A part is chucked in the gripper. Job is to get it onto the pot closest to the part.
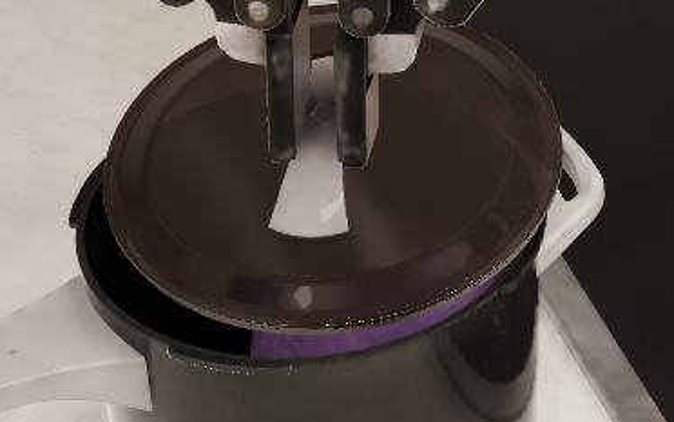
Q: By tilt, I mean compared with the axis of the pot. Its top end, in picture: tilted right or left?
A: left
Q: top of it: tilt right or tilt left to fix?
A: right
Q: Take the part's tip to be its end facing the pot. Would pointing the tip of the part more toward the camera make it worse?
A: No
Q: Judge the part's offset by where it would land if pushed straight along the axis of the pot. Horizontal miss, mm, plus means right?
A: 8 mm
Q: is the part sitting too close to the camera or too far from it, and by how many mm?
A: too far from the camera, 4 mm
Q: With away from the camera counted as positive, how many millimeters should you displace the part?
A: -4 mm
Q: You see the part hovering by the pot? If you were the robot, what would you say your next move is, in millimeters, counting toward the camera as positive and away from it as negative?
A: +4 mm
